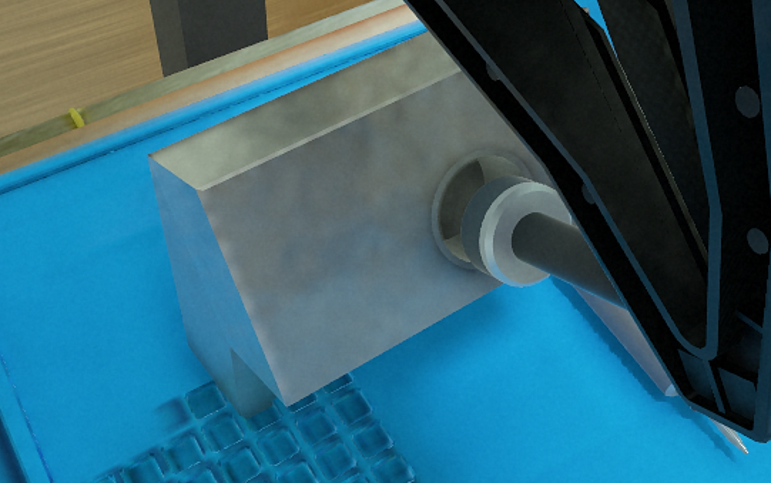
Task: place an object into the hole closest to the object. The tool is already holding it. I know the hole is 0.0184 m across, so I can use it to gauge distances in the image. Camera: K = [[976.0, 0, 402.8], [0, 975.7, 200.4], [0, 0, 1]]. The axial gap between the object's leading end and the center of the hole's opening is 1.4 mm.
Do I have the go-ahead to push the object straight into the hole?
Not yet. Move the object 1.2 mm up in the image and 3.2 mm towards the camera. Then slide it straight in.
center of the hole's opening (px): (485, 209)
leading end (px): (501, 224)
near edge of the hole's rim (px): (442, 192)
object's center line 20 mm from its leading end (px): (575, 255)
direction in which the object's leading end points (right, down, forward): [-0.48, -0.22, 0.85]
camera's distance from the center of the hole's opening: 16.5 cm
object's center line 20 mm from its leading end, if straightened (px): (575, 255)
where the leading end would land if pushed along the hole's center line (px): (496, 222)
